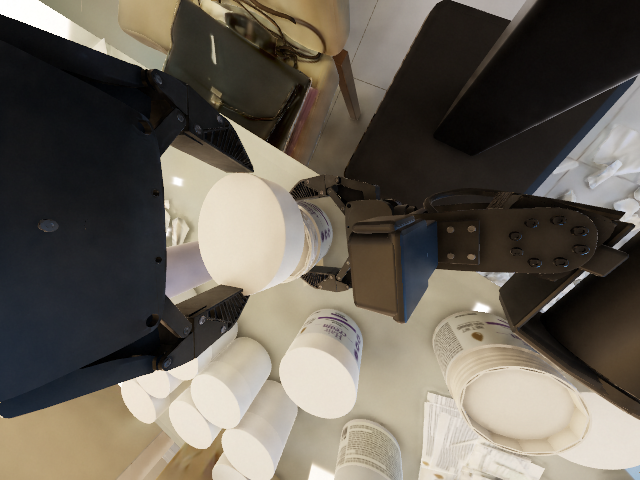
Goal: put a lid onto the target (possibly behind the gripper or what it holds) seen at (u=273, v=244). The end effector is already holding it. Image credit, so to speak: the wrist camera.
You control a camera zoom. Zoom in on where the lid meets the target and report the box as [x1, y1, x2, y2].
[140, 150, 340, 350]
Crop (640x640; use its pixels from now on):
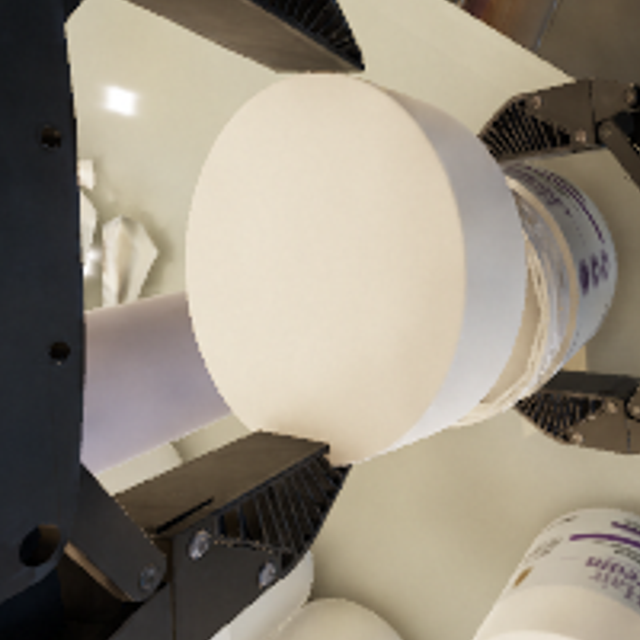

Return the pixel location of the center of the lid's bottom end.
(379, 269)

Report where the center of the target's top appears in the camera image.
(425, 303)

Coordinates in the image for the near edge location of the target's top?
(542, 266)

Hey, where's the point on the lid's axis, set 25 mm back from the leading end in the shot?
(309, 271)

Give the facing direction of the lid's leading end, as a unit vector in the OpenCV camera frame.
[0.43, -0.04, 0.90]

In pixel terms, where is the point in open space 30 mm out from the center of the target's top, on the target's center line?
(374, 323)

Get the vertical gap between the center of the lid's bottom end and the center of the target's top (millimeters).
35 mm

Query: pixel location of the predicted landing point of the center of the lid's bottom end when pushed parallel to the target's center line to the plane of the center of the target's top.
(439, 254)

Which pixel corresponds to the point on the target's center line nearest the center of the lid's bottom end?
(364, 327)

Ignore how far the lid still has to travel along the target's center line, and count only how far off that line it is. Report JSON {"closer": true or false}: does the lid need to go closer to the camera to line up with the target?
{"closer": false}

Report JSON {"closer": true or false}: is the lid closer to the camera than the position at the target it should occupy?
{"closer": true}

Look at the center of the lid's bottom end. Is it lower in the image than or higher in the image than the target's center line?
Higher

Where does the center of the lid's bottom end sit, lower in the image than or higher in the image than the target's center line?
Higher

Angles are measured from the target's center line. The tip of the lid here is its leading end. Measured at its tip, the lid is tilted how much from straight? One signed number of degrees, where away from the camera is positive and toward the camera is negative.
-5°
